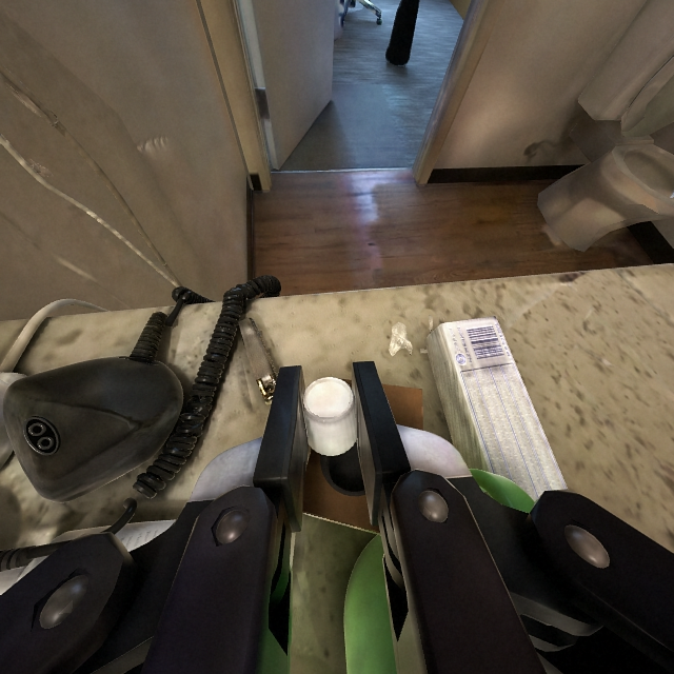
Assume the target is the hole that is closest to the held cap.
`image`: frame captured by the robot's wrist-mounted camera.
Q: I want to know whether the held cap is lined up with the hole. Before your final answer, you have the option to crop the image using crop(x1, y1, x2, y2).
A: crop(240, 380, 400, 540)
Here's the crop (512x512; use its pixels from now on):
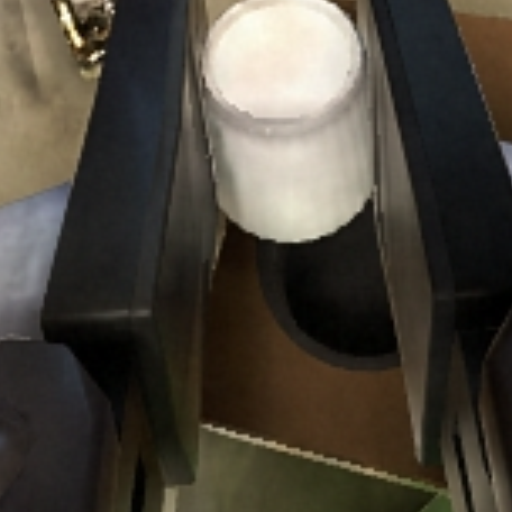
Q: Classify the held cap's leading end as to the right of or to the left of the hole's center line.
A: Left
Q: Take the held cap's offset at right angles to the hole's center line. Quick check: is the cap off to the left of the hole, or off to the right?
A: It's off to the left.
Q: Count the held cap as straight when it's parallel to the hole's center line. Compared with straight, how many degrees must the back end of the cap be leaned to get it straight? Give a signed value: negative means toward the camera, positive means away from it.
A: -5°
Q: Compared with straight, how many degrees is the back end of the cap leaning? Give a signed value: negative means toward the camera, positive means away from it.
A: +5°
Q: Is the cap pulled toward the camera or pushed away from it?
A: pushed
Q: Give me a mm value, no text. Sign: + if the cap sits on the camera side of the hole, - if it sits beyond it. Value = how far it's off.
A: -9
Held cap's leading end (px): [292, 157]
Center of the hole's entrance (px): [362, 245]
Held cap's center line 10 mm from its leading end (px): [287, 108]
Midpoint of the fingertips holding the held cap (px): [284, 21]
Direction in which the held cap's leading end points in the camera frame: [0.03, 0.74, 0.67]
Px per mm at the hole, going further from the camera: 10.3
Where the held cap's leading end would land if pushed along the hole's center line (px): [299, 176]
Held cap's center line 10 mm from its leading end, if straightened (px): [277, 121]
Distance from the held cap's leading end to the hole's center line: 10 mm
